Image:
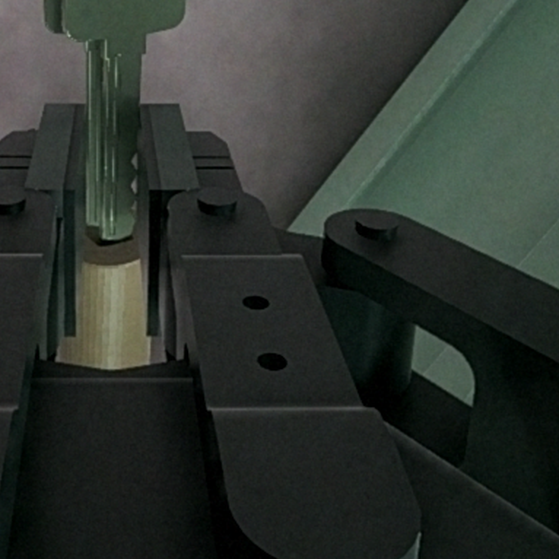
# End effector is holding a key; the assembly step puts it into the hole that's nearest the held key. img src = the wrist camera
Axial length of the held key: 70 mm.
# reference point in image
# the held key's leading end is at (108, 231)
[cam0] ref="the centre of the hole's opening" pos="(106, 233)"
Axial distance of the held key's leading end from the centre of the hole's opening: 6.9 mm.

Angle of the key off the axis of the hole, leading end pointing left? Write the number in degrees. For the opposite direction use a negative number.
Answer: -1
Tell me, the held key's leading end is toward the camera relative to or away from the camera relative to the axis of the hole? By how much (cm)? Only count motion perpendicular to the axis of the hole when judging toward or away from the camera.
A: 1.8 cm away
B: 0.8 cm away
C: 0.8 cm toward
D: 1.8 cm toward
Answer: C
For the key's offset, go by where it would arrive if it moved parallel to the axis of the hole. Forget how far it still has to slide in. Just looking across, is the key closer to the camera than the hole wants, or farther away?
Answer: closer
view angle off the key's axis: 52 degrees
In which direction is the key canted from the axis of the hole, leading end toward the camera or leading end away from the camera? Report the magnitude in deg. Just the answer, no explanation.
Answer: away, 1 degree
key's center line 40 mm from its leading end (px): (112, 29)
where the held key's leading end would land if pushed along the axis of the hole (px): (107, 261)
